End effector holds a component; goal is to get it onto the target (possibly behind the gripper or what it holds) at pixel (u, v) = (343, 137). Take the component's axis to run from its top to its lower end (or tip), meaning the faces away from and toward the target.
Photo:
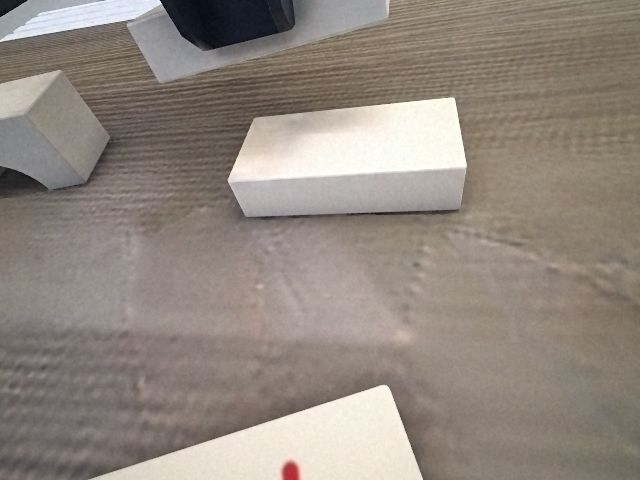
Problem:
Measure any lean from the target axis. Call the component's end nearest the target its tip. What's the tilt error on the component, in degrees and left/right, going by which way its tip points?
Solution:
4.5° right

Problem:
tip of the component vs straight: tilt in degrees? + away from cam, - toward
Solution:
-8.4°

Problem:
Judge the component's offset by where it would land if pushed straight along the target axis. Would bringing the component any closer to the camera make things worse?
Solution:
No

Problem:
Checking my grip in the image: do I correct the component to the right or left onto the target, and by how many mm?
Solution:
Right, 12 mm
